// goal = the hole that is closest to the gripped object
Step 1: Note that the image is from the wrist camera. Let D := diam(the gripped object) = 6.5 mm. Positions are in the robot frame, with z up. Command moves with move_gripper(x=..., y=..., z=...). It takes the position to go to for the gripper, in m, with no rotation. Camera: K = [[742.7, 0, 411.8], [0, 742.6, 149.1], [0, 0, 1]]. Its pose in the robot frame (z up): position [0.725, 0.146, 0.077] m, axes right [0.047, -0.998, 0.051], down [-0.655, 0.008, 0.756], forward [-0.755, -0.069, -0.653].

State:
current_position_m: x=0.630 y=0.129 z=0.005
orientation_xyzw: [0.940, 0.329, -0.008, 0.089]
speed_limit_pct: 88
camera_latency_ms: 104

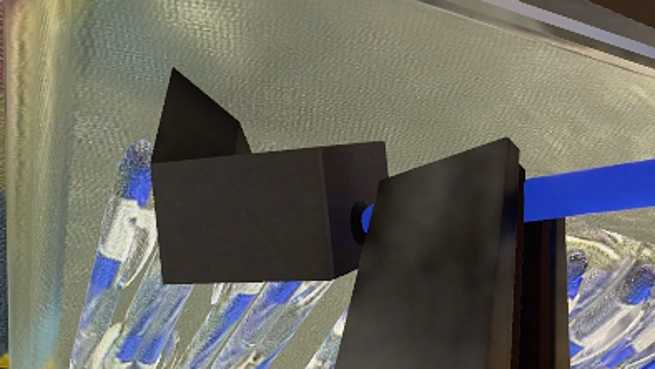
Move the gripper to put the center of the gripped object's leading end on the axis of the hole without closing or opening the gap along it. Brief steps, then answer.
Now at x=0.630 y=0.129 z=0.005
Move by x=-0.003 y=-0.002 z=-0.002
x: 0.630 - 0.003 = 0.627
y: 0.129 - 0.002 = 0.127
z: 0.005 - 0.002 = 0.003
Final answer: move_gripper(x=0.627, y=0.127, z=0.003)
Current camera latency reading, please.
104 ms
